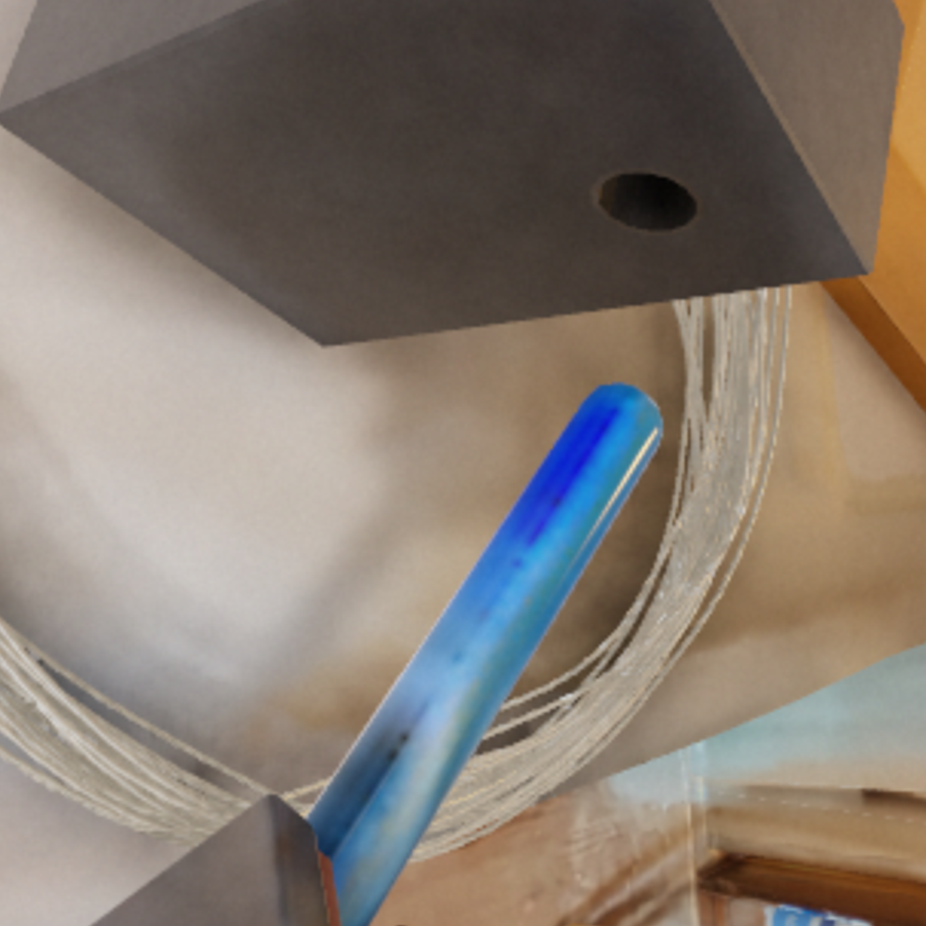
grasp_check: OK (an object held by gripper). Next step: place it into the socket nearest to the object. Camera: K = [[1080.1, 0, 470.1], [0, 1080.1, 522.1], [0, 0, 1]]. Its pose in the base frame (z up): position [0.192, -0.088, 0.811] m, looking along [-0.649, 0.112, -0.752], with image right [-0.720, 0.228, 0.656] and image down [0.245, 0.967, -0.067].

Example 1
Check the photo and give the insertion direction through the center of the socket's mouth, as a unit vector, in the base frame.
[-0.56, -0.83, 0.00]
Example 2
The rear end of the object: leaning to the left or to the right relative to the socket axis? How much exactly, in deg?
Left, 18°
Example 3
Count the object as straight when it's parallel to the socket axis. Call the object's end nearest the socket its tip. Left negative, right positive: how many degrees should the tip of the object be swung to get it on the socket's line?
-18°
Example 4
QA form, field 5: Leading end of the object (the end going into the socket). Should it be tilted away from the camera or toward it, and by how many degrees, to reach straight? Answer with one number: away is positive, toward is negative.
-16°
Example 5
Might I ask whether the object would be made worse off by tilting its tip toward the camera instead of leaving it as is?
No
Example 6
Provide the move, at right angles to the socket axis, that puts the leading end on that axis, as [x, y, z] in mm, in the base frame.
[0.6, -0.4, -3.0]
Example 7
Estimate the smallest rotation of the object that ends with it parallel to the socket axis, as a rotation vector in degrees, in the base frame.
[1, -1, 24]
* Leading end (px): x=633, y=404
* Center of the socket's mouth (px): x=646, y=203
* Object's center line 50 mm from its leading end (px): x=371, y=812
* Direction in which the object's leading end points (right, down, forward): [0.50, -0.73, 0.47]
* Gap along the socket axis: 25 mm
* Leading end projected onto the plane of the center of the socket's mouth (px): x=672, y=198
